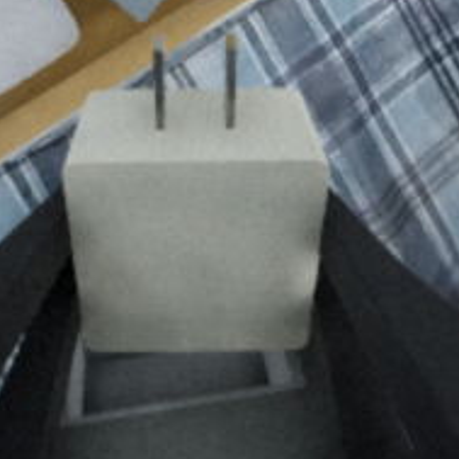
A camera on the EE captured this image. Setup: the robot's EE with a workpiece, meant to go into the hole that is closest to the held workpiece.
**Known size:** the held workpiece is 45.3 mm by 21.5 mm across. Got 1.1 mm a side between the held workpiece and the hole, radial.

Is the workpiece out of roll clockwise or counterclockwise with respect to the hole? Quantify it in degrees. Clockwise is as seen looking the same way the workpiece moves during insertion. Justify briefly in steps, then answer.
Across its leading end, its midline runs from [96, 301] to [294, 299]
Matched to the hole, that would run from [95, 314] to [290, 287]
So it's rolled about 7° clockwise
Answer: 7 degrees clockwise
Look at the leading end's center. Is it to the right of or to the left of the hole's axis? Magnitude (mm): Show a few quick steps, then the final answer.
Leading end at [195, 300], hole at [176, 339]
Gap along the axis ≈ 11.6 mm
Pushed straight in, it lands at [195, 336]
Its miss has a component of 19.2 px right
Scale that way ≈ 4.31 px/mm
Offset = 19.2 / 4.31 = 4.5 mm
Answer: 4.5 mm right
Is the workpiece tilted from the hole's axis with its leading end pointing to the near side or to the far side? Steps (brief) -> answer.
If it were straight, the workpiece would be seen about 36° from end-on
It's seen about 35° from end-on
Its rear end leans 36 - 35 = 1° to the near side, so its leading end points to the far side
Answer: far side
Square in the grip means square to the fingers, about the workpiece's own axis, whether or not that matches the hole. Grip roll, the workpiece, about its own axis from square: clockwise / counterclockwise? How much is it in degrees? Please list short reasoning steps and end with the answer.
Across its leading end, its midline runs from [96, 301] to [294, 299]
Square in the fingers, that would run from [97, 297] to [295, 304]
So it's rolled about 3° counterclockwise
Answer: 3 degrees counterclockwise
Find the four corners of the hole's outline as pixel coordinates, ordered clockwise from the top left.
[77, 304], [262, 279], [293, 381], [66, 417]
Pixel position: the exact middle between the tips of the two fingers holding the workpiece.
[197, 187]
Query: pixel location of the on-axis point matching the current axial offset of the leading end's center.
[175, 303]
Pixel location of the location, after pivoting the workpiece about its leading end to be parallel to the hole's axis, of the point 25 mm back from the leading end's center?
[194, 213]
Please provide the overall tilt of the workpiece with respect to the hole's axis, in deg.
2
